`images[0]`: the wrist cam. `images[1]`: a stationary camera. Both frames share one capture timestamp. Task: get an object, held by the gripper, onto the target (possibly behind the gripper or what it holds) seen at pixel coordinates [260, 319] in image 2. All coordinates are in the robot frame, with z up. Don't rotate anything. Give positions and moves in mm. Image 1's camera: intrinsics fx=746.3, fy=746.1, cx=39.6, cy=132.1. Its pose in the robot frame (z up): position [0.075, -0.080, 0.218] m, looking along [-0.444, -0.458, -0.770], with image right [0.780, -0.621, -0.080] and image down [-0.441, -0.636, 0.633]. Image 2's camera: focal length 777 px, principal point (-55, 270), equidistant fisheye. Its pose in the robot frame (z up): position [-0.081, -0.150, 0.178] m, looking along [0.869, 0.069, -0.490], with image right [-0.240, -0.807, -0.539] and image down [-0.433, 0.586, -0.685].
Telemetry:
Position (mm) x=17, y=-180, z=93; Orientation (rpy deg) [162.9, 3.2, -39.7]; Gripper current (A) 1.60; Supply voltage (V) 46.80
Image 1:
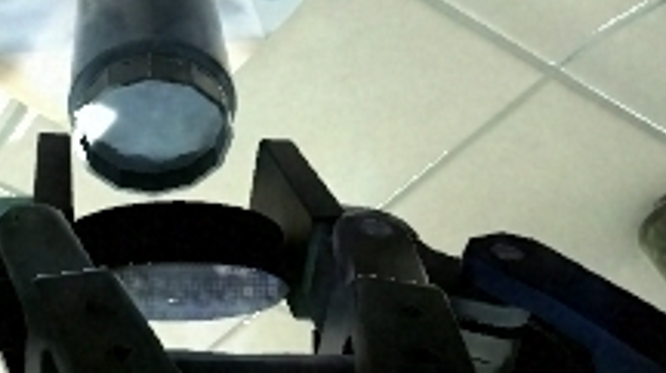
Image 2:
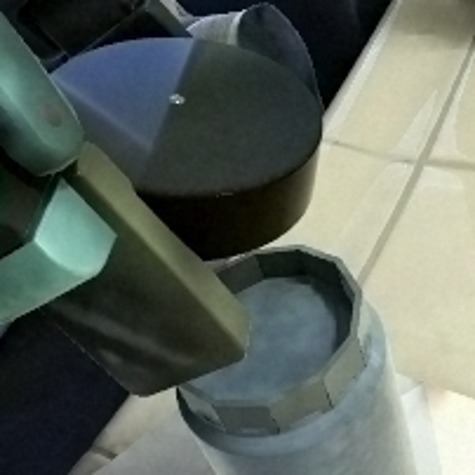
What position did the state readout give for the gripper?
x=17, y=-180, z=93
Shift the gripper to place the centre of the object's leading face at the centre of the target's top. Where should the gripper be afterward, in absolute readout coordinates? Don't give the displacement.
x=14, y=-181, z=58
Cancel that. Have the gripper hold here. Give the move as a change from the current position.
x=0, y=0, z=0
